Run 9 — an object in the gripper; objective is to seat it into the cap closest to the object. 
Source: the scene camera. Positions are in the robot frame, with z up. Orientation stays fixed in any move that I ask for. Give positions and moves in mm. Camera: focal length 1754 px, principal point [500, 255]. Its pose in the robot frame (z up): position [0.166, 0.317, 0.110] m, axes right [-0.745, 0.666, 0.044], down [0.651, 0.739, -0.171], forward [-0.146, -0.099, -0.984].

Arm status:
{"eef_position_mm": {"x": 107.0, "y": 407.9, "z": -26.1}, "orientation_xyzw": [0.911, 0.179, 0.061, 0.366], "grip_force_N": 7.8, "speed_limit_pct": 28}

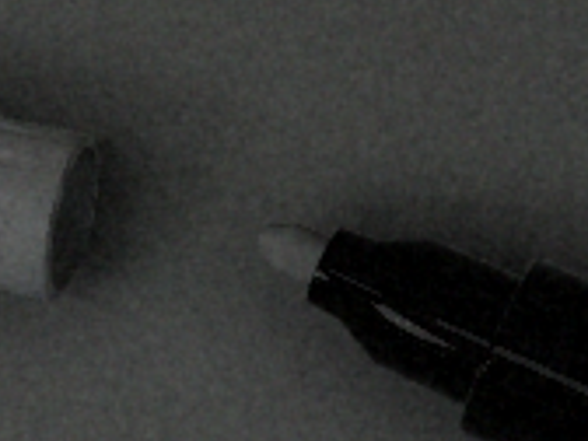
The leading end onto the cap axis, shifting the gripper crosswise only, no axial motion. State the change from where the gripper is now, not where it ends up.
{"x": 1.6, "y": 1.2, "z": 1.3}
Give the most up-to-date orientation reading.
[0.911, 0.179, 0.061, 0.366]
